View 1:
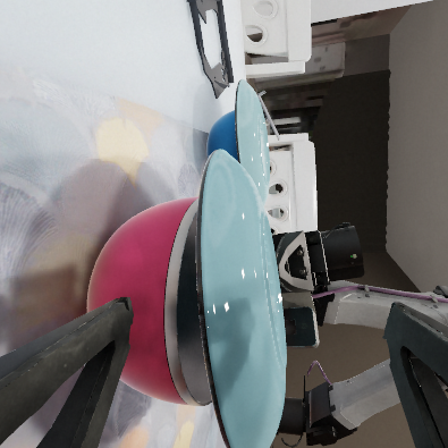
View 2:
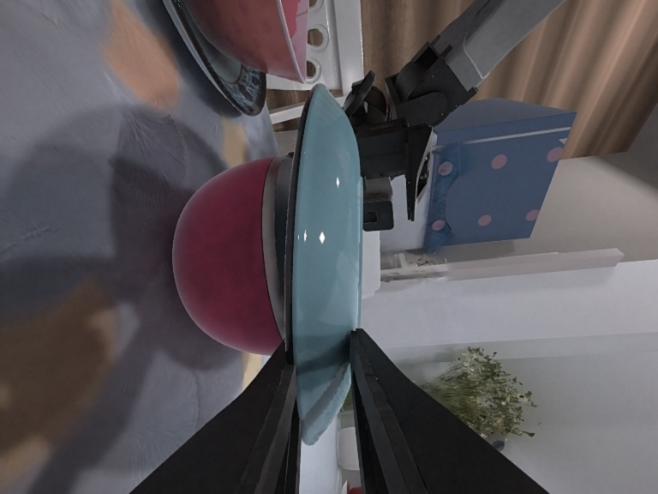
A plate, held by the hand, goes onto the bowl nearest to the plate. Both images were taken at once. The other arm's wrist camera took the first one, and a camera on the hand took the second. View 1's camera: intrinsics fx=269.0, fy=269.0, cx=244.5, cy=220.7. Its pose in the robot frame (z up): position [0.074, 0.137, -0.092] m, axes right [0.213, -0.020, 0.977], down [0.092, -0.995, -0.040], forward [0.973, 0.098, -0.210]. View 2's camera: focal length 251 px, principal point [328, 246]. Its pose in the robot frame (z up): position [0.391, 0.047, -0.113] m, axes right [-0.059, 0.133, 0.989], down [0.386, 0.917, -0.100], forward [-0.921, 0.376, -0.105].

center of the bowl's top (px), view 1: [219, 291]
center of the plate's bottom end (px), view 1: [243, 287]
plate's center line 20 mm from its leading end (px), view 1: [273, 284]
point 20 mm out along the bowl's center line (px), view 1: [250, 291]
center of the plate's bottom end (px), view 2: [325, 258]
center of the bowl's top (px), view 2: [305, 253]
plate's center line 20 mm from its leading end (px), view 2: [358, 259]
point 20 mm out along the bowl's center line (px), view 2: [335, 250]
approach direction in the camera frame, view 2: [-0.99, 0.10, 0.11]
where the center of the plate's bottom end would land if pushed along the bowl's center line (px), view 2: [303, 260]
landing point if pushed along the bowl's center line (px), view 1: [223, 287]
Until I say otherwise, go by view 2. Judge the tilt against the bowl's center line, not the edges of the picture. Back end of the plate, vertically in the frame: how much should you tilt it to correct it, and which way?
7°, up
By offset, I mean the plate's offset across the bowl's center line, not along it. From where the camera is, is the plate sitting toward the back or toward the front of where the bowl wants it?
front
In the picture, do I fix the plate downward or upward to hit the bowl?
Fix it upward in the picture.
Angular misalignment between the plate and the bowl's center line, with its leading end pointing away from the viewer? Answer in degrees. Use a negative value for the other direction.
0
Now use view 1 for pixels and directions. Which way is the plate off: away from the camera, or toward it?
away
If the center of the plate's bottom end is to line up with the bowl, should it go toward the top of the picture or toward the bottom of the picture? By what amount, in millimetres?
down, 2.4 mm
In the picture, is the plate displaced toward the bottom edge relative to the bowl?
No
